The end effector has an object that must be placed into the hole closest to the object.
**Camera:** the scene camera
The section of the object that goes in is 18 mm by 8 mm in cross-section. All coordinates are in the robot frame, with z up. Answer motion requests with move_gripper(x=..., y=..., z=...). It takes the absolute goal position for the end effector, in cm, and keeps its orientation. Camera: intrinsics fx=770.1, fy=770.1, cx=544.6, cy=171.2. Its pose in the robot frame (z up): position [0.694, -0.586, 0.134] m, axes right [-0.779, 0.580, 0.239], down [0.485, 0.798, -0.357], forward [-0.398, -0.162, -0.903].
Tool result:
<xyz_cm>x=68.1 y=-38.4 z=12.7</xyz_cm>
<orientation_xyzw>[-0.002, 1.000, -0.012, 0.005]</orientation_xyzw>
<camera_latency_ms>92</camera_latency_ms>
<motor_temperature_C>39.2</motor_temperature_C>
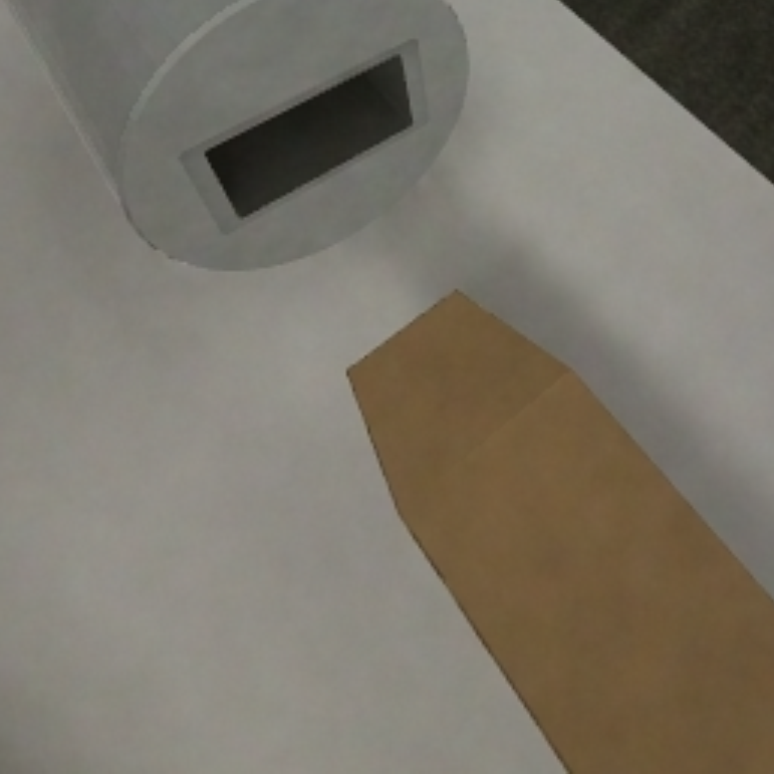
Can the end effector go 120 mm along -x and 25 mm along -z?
move_gripper(x=56.1, y=-38.4, z=10.2)
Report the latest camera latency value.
92 ms
